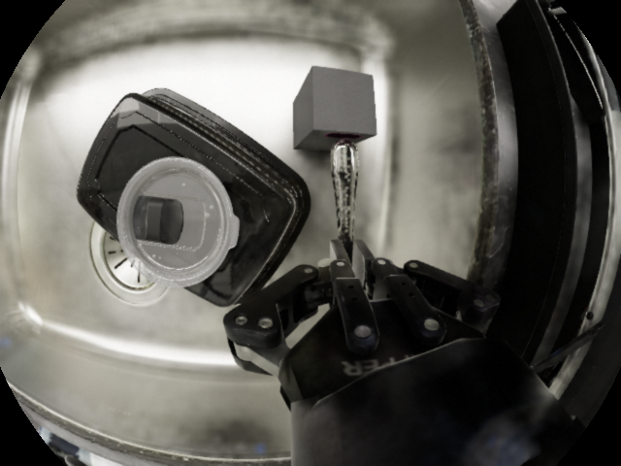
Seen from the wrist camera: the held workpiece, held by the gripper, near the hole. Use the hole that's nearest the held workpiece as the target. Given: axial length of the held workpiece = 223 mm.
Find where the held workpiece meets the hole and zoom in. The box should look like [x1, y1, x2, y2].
[260, 90, 400, 230]
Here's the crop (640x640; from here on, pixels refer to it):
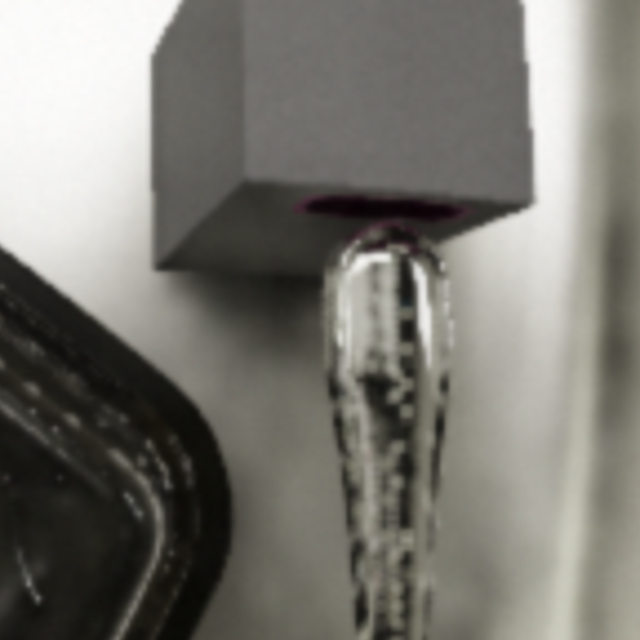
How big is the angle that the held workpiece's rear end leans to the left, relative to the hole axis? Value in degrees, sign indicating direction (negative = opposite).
-1
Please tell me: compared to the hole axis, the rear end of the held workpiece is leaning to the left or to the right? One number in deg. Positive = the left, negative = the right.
-1
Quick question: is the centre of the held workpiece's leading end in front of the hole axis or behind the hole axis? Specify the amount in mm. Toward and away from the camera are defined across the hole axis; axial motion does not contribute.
Hard to tell from this view: somewhere between 2.0 mm in front and 12.0 mm behind. A closer look or another angle would help.
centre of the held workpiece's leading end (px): (385, 224)
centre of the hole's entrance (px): (384, 209)
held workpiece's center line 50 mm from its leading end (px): (393, 539)
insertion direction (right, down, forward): [-0.02, -0.98, -0.19]
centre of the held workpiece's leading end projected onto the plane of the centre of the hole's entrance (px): (384, 214)
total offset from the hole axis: 4.2 mm
